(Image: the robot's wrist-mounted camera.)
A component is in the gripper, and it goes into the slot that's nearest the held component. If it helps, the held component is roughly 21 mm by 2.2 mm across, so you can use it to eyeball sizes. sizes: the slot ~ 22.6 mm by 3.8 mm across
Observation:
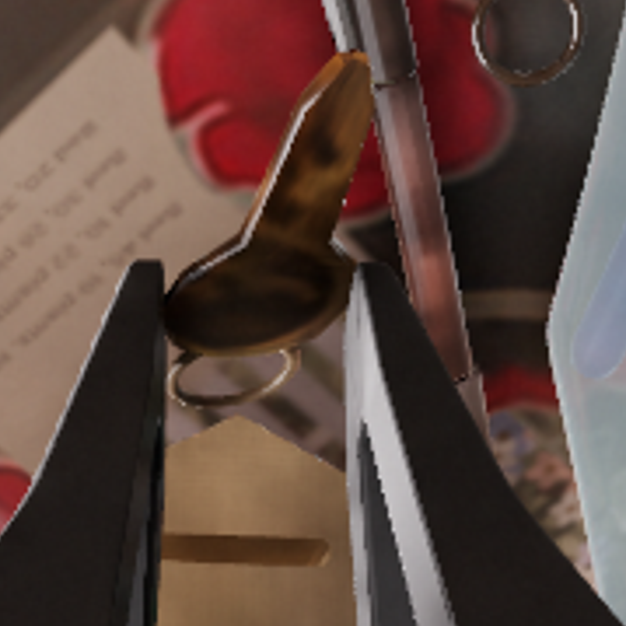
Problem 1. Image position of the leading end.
(219, 404)
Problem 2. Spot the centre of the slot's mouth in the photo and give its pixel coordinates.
(239, 549)
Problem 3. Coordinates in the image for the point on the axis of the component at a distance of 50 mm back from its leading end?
(337, 104)
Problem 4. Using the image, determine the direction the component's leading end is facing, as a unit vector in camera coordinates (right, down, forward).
[-0.24, 0.74, 0.63]
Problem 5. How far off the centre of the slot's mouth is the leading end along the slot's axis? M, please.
0.0123 m
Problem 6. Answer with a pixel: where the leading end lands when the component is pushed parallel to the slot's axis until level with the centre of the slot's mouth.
(211, 443)
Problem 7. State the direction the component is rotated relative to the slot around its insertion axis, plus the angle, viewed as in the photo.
counterclockwise, 12°
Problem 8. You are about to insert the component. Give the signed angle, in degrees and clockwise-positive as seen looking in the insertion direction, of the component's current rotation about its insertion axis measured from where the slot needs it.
-12°
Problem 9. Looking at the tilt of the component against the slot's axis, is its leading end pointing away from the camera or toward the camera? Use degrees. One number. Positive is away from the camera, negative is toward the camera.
-7
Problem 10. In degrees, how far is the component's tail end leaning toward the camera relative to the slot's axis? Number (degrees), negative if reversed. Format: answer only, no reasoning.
-7
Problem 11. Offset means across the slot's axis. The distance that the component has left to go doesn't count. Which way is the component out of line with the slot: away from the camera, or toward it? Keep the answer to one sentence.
It is out of line away from the camera.
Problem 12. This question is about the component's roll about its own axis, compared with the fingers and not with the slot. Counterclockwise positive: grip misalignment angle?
+13°
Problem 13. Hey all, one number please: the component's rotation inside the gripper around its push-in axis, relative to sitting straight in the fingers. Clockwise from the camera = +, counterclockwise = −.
-13°
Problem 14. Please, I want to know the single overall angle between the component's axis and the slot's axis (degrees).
9°
